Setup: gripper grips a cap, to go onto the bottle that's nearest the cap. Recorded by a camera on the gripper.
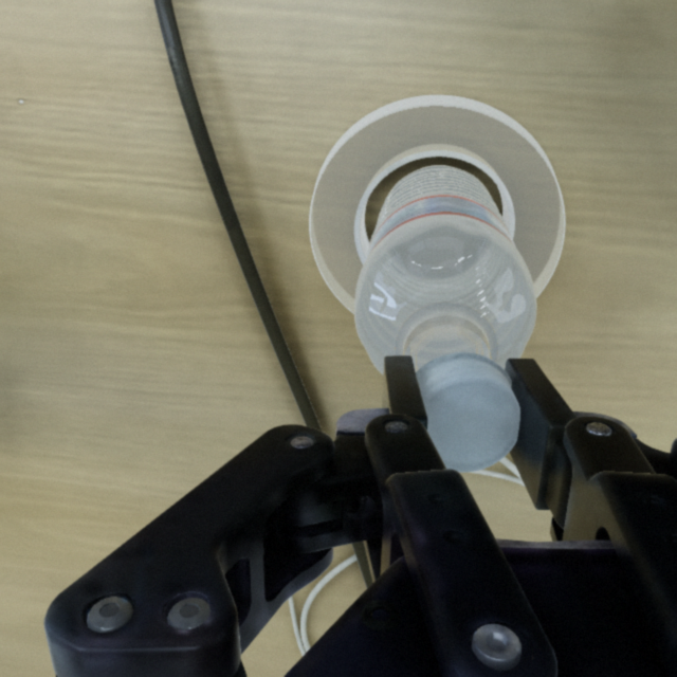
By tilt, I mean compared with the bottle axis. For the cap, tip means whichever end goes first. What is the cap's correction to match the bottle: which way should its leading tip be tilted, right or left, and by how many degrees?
Right, 7 degrees

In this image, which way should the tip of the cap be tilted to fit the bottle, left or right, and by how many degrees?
Right, 7 degrees

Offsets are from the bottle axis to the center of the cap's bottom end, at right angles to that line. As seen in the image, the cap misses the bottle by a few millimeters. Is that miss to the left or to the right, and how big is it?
To the right, 2.2 mm

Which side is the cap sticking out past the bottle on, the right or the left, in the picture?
right

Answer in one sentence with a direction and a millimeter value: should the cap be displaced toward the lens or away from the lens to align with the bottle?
It should be displaced 1.0 mm toward the lens.

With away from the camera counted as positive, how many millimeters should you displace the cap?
-1.0 mm
